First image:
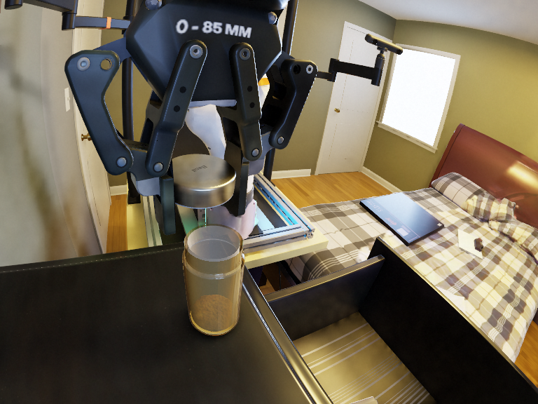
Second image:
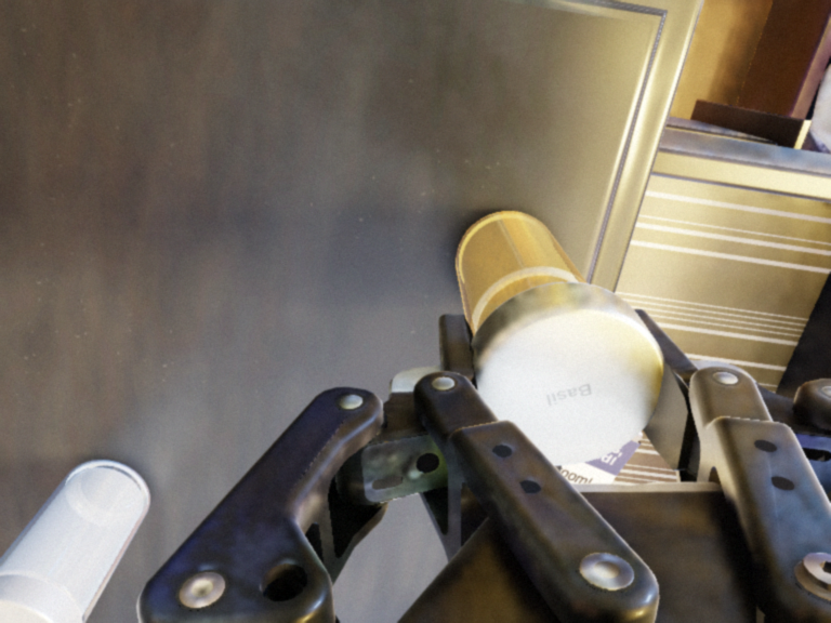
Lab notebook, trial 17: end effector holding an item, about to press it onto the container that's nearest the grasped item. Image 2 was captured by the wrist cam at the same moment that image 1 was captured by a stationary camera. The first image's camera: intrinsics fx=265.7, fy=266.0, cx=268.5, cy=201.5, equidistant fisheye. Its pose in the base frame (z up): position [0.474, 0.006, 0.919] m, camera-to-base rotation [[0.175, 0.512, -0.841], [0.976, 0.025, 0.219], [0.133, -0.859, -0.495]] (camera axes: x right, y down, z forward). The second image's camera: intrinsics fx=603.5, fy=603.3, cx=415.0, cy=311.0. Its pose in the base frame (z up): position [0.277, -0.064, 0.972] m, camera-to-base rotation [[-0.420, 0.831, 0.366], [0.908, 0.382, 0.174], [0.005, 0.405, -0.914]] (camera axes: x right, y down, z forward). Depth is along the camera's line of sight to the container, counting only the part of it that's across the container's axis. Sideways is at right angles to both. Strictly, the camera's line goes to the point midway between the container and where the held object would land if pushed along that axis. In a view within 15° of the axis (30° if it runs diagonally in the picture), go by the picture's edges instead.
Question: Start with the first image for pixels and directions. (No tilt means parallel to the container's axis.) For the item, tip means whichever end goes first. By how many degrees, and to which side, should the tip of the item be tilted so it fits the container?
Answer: 2° to the right
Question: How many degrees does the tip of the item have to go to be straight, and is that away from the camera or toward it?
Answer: 4°, toward the camera
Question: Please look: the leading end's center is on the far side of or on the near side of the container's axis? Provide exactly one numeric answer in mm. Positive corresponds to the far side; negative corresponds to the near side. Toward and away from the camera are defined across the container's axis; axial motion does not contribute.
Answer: 10
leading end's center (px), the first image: (198, 187)
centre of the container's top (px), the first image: (213, 253)
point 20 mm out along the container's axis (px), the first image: (213, 230)
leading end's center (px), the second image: (556, 362)
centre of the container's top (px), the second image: (537, 332)
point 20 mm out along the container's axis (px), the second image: (550, 362)
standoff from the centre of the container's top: 45 mm
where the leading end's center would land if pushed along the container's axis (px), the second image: (525, 293)
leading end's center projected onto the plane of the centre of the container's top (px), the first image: (199, 244)
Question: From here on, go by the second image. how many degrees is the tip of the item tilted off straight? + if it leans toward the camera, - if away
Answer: +4°
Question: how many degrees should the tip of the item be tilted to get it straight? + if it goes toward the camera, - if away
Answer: -4°
